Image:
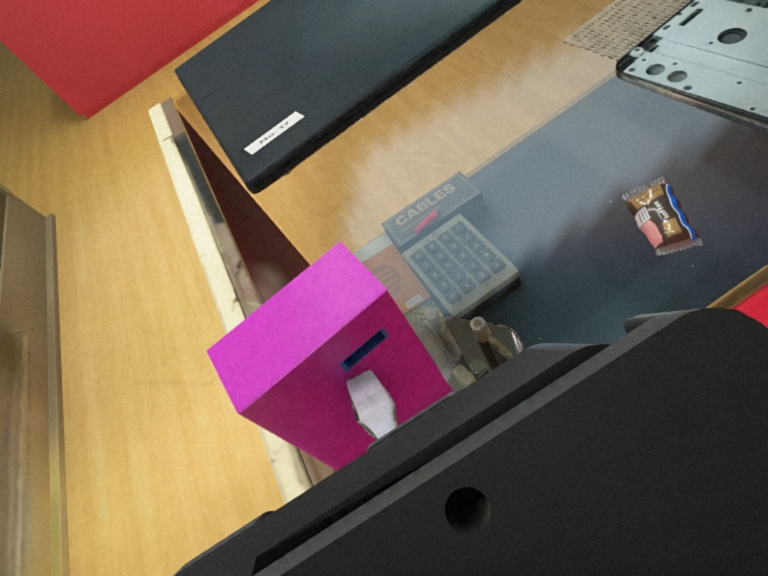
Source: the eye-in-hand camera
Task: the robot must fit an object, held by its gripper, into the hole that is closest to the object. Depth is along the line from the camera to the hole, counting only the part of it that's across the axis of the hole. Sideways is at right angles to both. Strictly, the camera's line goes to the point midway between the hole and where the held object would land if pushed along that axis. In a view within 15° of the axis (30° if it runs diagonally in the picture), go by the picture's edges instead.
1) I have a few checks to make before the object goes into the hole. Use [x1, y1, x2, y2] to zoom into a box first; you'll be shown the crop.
[290, 320, 470, 500]
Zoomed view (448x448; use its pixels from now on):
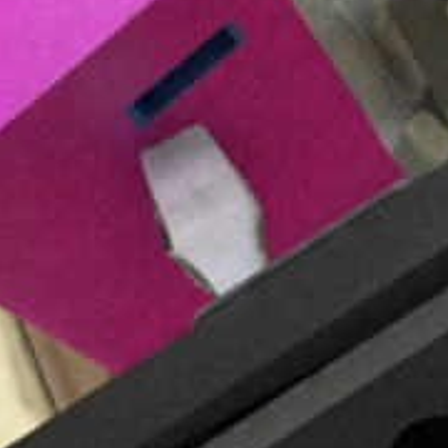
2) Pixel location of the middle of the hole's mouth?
[185, 73]
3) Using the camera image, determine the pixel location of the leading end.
[168, 135]
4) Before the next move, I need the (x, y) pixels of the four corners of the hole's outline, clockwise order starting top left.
[130, 105], [224, 25], [238, 43], [147, 121]
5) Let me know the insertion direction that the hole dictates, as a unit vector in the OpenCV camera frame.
[-0.54, -0.56, 0.63]
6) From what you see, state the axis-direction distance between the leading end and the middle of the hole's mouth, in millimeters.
1.8
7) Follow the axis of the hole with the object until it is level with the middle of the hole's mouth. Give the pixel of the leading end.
[162, 127]
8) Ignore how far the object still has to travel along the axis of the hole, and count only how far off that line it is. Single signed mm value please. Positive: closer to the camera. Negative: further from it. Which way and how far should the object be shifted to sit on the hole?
6.7
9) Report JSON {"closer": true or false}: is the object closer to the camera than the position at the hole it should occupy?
{"closer": false}
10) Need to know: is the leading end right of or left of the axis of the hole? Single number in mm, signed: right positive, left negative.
-7.3
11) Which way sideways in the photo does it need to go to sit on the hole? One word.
right
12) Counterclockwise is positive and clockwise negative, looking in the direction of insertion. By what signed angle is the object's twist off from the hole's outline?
-7°
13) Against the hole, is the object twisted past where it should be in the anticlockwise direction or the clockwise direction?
clockwise
